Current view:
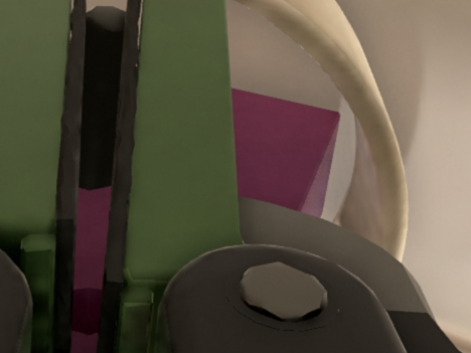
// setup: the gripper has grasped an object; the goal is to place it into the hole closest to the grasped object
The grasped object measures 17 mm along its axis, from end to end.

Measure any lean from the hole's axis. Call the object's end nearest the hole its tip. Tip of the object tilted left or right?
Left

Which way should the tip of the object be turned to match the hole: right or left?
Right

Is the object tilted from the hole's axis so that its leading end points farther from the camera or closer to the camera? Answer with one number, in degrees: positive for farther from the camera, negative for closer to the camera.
0

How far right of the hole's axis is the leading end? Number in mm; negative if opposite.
0

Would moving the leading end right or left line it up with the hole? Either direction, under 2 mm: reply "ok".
ok

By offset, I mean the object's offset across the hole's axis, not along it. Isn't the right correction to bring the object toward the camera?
Yes

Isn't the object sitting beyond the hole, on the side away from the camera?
Yes

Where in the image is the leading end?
(88, 174)

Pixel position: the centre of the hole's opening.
(88, 308)

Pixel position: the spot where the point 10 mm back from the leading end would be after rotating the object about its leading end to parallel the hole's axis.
(90, 82)

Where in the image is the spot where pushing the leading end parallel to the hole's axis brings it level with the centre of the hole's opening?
(87, 282)
